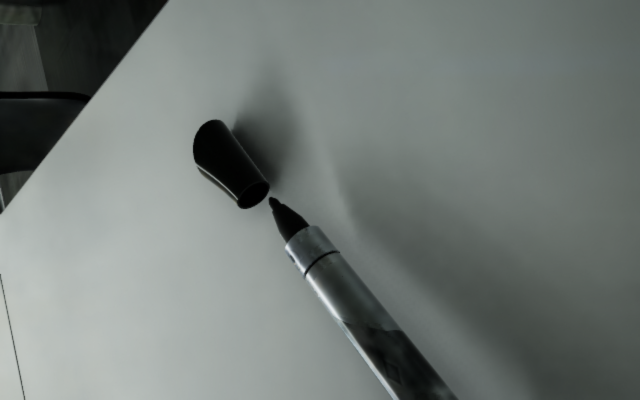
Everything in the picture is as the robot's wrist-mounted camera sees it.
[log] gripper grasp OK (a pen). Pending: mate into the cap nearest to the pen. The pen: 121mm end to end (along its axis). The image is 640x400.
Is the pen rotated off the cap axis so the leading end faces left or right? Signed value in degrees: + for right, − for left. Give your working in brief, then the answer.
Leading end at (269, 197)
50 mm back along its center line: (345, 296)
If it were straight, that would be at (350, 296)
The difference has a component of 3.5 px left
At about 3.0 px/mm, that's 3.5 / 3.0 = 1.2 mm
Its tail end leans asin(1.2 / 50) = 1° that way, so its leading end points right
Final answer: 1
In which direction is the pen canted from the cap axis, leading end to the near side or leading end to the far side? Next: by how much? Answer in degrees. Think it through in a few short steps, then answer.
If it were straight, the pen would be seen about 59° from end-on
It's seen about 56° from end-on
Its tail end leans 59 - 56 = 3° to the near side, so its leading end points to the far side
Final answer: 3 degrees to the far side
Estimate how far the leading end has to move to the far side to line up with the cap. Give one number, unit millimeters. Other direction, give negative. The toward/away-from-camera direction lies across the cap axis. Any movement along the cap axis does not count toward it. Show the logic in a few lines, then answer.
Leading end at (269, 197), cap at (253, 194)
Gap along the axis ≈ 11.4 mm
Pushed straight in, it lands at (254, 178)
Its miss has a component of 12.5 px to the near side
Scale that way ≈ 1.36 px/mm
Offset = 12.5 / 1.36 = 9.2 mm
Final answer: 9.2
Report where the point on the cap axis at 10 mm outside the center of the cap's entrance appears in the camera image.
(266, 211)
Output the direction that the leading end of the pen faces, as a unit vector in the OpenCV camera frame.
[-0.56, -0.66, 0.51]
